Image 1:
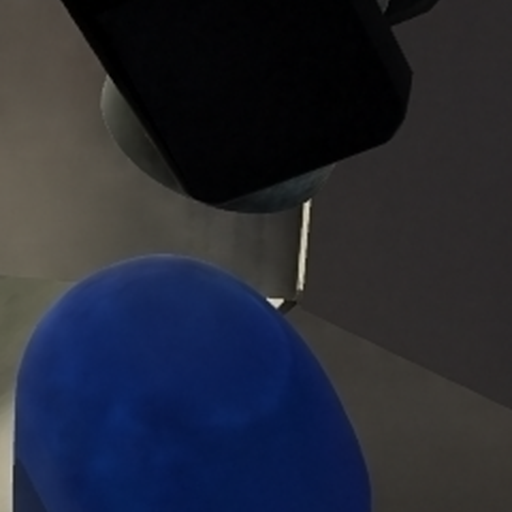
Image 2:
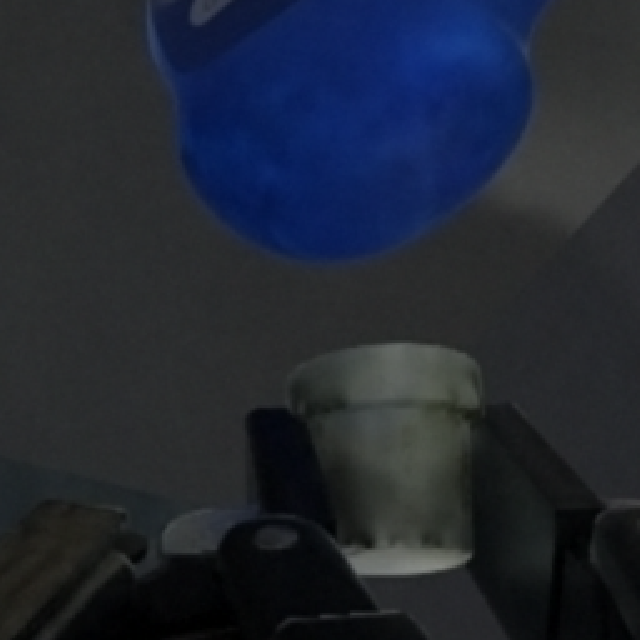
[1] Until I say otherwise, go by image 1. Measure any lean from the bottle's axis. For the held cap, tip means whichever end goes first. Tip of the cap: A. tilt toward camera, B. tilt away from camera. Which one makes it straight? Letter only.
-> A
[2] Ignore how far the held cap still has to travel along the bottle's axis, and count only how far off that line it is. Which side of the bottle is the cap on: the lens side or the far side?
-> the lens side
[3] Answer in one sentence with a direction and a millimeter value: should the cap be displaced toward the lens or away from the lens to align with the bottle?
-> It should be displaced 2.5 mm away from the lens.
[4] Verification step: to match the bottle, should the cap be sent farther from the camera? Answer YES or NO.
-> YES
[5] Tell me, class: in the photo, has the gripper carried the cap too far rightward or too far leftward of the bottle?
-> It has carried it too far rightward.
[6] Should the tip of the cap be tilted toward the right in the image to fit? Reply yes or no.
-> yes
